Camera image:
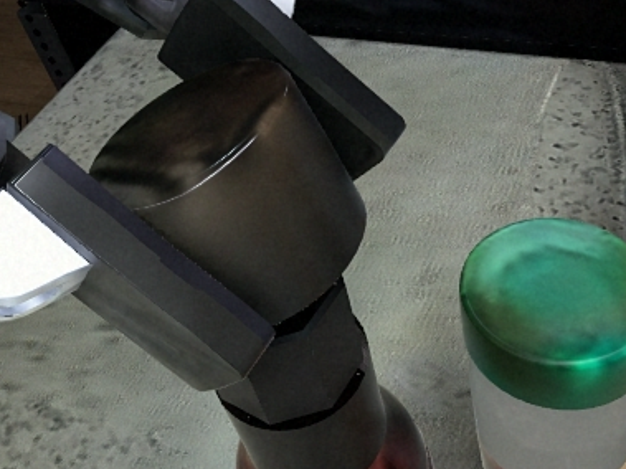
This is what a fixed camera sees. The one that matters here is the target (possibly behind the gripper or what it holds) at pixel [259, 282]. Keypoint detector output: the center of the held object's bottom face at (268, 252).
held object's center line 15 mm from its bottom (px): (219, 181)
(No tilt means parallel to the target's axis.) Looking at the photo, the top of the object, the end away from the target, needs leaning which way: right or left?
right
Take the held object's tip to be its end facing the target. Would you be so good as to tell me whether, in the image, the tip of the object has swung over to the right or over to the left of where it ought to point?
It has swung 13° over to the right.
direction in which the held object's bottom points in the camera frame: [0.46, 0.71, 0.53]
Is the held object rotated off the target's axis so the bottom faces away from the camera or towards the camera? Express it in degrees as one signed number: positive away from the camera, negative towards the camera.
-13
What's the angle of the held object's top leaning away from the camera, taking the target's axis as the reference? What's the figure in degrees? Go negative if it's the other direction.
13
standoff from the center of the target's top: 8.7 mm
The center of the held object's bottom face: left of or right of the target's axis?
right
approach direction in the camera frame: [0.20, 0.68, 0.71]
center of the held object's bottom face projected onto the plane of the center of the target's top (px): (280, 286)
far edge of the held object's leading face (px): (253, 198)
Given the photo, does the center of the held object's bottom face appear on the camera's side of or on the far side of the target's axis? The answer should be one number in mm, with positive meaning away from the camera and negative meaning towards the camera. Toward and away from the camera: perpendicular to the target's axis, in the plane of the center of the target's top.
-2.4
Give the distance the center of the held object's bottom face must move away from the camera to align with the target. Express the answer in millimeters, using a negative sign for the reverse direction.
2.4
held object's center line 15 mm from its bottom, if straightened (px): (244, 184)
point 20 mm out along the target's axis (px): (228, 198)
